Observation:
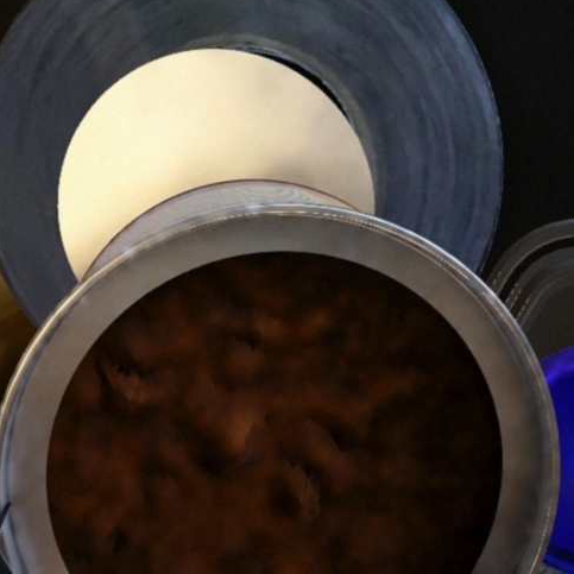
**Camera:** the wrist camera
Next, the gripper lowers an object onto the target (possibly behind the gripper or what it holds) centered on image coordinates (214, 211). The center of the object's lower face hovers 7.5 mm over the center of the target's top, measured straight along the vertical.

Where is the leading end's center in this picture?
(252,369)

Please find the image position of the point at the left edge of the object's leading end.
(59,373)

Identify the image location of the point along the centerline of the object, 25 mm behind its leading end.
(262,407)

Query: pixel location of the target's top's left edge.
(56,210)

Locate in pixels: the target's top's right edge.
(375,213)

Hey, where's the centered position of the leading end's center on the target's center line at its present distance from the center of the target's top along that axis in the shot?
(210,217)

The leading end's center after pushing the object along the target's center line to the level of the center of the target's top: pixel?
(255,358)

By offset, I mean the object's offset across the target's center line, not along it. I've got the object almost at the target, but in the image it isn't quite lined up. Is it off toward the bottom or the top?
bottom

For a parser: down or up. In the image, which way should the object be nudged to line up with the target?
up

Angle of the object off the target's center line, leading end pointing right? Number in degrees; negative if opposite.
-8

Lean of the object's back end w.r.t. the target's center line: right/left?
right

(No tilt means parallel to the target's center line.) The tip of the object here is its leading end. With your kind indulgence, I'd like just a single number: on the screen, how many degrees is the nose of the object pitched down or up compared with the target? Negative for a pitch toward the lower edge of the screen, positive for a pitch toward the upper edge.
-3°

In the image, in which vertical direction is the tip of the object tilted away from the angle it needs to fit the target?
Down
